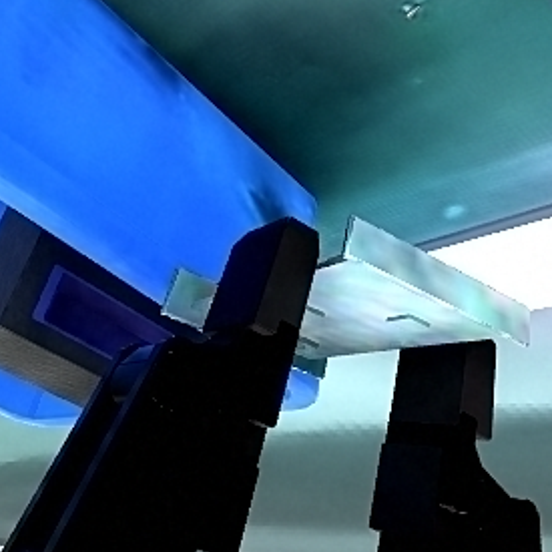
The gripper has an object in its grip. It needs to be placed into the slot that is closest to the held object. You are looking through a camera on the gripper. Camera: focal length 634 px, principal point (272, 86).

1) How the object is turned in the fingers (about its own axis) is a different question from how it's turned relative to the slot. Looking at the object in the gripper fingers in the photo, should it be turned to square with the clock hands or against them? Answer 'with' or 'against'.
with

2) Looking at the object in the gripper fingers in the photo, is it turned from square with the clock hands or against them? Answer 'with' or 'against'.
against

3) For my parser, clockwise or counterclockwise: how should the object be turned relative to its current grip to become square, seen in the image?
clockwise

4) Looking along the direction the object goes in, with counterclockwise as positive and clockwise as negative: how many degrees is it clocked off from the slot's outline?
2°

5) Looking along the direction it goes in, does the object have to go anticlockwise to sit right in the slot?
No

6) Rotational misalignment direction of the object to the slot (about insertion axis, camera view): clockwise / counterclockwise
counterclockwise

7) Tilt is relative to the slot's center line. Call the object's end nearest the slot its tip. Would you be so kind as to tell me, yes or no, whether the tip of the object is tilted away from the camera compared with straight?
Yes

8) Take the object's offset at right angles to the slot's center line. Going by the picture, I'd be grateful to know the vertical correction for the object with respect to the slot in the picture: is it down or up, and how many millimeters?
Up, 3.5 mm

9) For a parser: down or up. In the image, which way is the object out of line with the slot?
down

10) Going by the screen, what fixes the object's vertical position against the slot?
Bring it higher
